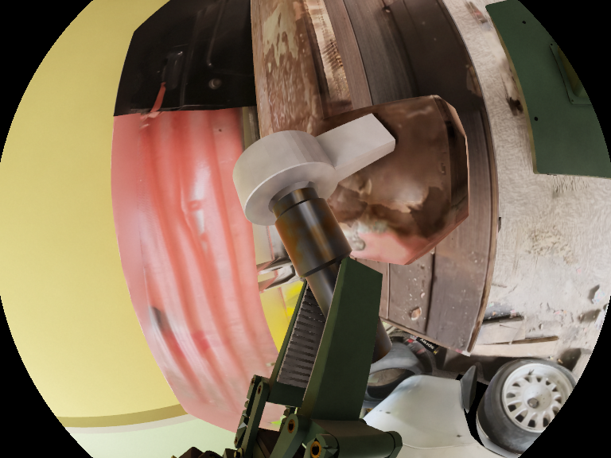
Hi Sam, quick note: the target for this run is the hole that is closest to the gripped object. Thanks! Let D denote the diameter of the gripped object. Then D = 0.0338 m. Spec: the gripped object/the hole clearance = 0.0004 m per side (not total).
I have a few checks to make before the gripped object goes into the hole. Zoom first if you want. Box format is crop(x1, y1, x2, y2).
crop(210, 120, 410, 320)
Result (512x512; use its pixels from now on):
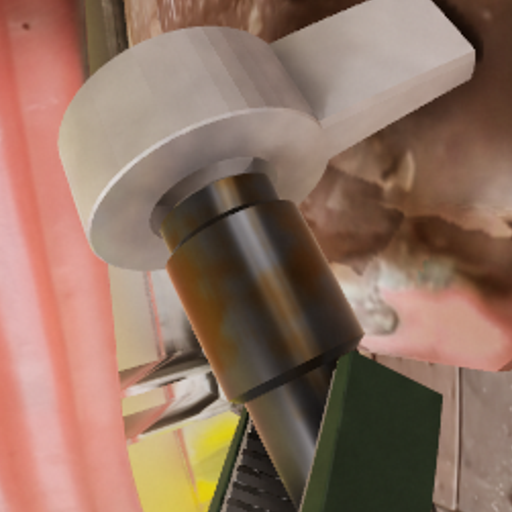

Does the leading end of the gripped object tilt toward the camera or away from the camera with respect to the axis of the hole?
toward

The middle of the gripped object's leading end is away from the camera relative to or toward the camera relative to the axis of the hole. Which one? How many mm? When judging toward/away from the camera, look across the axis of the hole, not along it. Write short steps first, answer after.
Leading end at [212, 200], hole at [214, 202]
Gap along the axis ≈ 2.8 mm
Pushed straight in, it lands at [208, 191]
Its miss has a component of 12.7 px toward the camera
Scale that way ≈ 1.95 px/mm
Offset = 12.7 / 1.95 = 6.5 mm
Final answer: toward, 6.5 mm

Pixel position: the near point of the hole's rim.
[199, 169]

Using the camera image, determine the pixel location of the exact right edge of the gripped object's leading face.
[264, 175]

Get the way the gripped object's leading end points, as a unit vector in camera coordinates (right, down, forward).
[-0.44, -0.88, 0.21]

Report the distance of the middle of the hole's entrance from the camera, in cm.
13.9 cm

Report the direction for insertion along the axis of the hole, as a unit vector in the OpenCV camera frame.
[-0.41, -0.85, 0.33]

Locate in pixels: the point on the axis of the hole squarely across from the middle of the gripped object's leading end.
[219, 211]
